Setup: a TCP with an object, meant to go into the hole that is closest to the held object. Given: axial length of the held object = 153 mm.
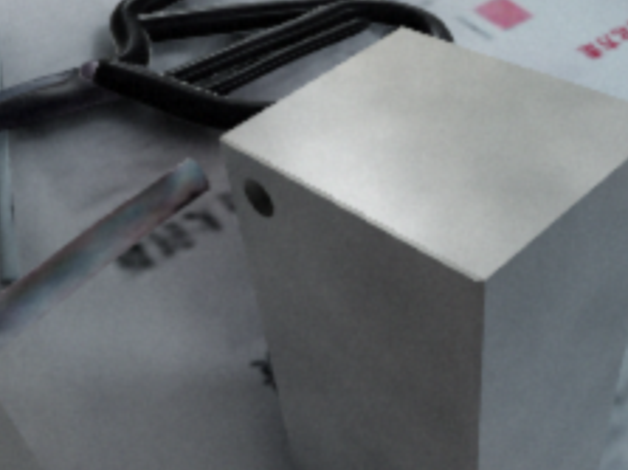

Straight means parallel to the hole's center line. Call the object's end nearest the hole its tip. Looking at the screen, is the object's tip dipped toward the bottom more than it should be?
No
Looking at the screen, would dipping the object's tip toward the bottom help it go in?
Yes
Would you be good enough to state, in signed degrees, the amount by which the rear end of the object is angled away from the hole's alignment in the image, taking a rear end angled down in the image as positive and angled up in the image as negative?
+4°
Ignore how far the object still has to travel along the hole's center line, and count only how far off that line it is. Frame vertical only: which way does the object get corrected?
Toward the bottom
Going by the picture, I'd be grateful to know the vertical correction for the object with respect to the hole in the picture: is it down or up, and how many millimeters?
Down, 6.7 mm
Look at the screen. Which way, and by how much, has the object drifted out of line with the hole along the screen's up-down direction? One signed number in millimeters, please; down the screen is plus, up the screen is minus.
-6.7 mm
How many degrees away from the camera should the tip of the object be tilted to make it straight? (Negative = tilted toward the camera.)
3°
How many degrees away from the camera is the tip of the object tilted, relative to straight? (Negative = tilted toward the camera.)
-3°
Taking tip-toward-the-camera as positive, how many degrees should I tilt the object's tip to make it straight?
-3 degrees
